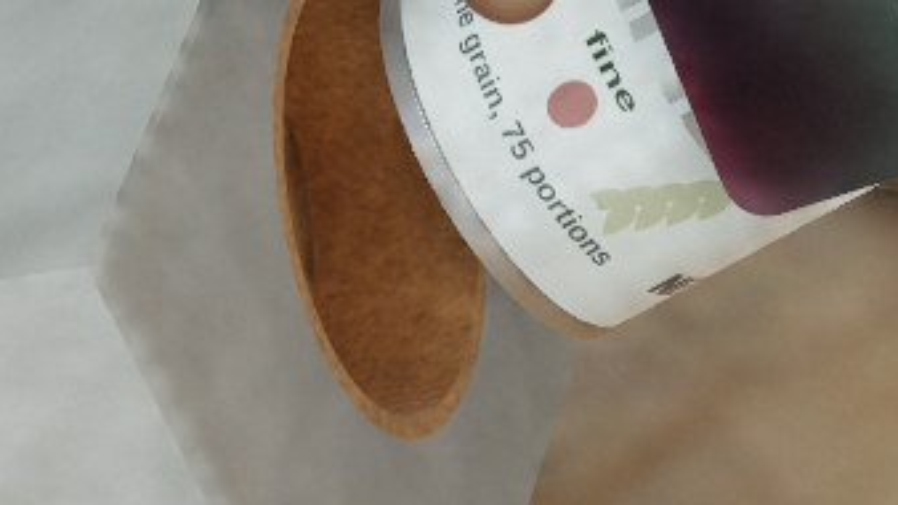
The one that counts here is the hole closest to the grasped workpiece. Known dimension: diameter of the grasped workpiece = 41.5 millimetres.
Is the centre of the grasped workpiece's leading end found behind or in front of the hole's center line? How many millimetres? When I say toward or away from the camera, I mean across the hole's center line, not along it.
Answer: behind, 3 mm
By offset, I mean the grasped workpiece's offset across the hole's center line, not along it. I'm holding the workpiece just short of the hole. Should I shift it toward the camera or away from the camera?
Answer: I should shift it toward the camera.
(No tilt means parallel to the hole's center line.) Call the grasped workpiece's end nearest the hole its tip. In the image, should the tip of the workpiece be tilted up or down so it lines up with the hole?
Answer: up
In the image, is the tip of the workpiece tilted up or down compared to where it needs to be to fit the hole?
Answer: down
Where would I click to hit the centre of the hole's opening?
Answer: (384, 189)
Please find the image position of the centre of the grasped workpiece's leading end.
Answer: (500, 154)
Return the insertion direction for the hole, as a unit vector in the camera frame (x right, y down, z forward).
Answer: [-0.89, 0.10, 0.45]
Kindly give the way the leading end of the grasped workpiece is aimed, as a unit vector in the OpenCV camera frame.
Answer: [-0.79, 0.42, 0.45]
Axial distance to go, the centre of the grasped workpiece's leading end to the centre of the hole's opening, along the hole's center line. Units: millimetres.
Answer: 11 mm
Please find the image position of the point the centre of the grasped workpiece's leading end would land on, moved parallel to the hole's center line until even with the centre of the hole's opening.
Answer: (395, 170)
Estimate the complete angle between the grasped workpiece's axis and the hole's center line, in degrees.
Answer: 19°
